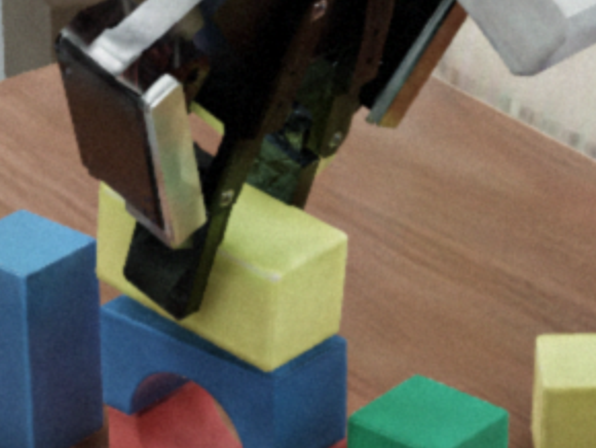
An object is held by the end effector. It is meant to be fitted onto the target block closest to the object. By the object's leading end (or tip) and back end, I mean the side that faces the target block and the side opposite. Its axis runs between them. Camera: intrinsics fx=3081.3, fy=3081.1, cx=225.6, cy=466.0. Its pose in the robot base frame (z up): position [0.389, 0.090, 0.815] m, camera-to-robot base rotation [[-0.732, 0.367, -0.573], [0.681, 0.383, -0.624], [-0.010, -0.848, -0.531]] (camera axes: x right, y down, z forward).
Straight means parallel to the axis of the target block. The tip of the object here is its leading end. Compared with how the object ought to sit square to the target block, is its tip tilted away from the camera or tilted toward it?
Away from the camera

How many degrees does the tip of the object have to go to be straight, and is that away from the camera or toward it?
4°, toward the camera

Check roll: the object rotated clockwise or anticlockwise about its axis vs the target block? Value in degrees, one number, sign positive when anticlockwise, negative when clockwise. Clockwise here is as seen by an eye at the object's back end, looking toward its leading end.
0
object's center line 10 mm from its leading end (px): (218, 272)

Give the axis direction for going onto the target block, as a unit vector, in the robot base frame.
[0.00, 0.00, -1.00]
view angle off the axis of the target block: 61°
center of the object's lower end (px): (216, 305)

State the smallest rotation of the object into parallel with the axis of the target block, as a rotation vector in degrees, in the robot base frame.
[6, 0, 0]
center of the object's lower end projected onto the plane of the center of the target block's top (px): (216, 319)
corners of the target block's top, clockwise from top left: (96, 305), (173, 264), (350, 337), (273, 383)
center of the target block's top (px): (221, 321)

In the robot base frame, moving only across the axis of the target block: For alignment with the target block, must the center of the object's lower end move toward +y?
yes

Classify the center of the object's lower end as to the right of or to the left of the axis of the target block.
left

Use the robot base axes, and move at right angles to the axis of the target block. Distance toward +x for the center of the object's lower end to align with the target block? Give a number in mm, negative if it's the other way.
-0.3
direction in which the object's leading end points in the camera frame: [-0.06, 0.81, 0.59]
